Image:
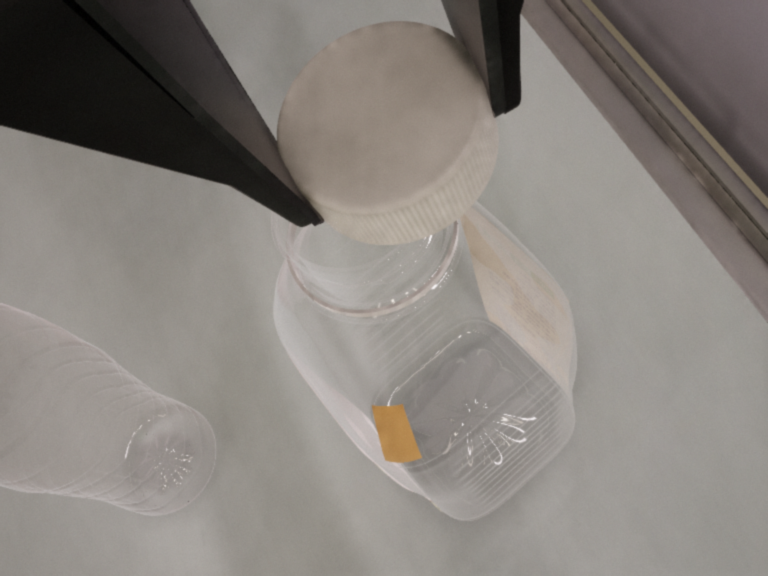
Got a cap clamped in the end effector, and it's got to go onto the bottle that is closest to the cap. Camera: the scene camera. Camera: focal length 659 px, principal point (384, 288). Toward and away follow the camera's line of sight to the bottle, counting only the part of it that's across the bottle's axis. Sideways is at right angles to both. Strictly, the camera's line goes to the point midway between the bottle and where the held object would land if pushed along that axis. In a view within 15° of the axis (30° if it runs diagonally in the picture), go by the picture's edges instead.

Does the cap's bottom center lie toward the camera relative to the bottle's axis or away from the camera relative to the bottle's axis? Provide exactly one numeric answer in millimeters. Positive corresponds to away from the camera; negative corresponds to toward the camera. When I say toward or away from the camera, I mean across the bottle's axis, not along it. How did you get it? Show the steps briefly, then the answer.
Bottom at (397, 151), bottle at (350, 196)
Gap along the axis ≈ 4.8 mm
Pushed straight on, it lands at (402, 164)
Its miss has a component of 7.1 px away from the camera
Scale that way ≈ 3.7 px/mm
Offset = 7.1 / 3.7 = 1.9 mm
Answer: 1.9
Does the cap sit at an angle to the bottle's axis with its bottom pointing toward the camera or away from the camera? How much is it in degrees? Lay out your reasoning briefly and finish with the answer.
If it were straight, the cap would be seen about 38° from end-on
It's seen about 34° from end-on
Its back end leans 38 - 34 = 4° toward the camera, so its bottom points away from the camera
Answer: away, 4°
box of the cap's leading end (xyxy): [304, 64, 498, 245]
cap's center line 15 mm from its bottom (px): (376, 113)
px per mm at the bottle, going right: 4.6
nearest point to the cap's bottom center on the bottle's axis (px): (343, 185)
